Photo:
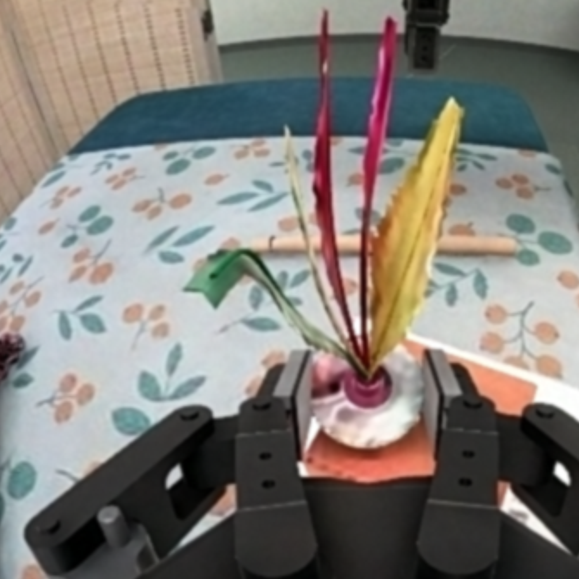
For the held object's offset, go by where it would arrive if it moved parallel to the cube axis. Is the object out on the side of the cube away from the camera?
Yes

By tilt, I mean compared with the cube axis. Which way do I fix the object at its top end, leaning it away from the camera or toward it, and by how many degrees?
Away from the camera, 10°

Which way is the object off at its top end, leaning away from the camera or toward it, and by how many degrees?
Toward the camera, 10°

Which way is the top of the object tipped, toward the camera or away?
toward

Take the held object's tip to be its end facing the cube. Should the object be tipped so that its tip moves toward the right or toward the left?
Its tip should move toward the right.

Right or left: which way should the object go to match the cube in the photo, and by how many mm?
Right, 22 mm

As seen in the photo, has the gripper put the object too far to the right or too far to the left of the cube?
It has put it too far to the left.
